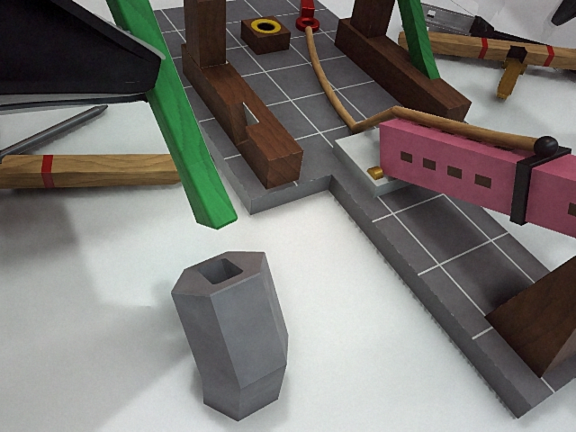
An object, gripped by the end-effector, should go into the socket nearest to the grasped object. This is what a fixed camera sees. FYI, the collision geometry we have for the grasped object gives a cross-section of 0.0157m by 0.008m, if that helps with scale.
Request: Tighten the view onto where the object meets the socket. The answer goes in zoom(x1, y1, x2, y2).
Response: zoom(70, 0, 410, 340)
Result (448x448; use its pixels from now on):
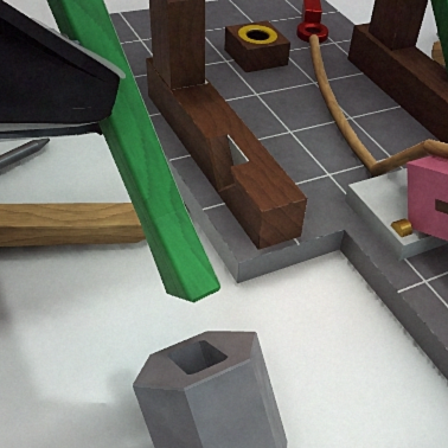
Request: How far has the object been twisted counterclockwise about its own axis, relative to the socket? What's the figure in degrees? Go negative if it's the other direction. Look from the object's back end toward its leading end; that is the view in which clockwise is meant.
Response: 3
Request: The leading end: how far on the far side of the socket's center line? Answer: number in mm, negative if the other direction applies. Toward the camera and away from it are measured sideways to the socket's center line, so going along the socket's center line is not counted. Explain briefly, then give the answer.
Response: Leading end at [194, 293], socket at [196, 356]
Gap along the axis ≈ 15.9 mm
Pushed straight in, it lands at [214, 357]
Its miss has a component of 7.0 px toward the camera
Scale that way ≈ 1.6 px/mm
Offset = 7.0 / 1.6 = 4.4 mm
Answer: -4.4
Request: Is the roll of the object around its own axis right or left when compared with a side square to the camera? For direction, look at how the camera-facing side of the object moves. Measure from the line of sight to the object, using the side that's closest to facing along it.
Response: Right
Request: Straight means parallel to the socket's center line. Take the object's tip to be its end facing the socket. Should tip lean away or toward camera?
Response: away
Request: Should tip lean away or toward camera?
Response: away
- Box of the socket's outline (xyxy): [165, 339, 230, 376]
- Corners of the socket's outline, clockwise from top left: [165, 354], [203, 339], [230, 358], [189, 376]
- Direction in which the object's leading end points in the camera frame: [0.33, 0.90, 0.28]
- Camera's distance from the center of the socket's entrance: 14.4 cm
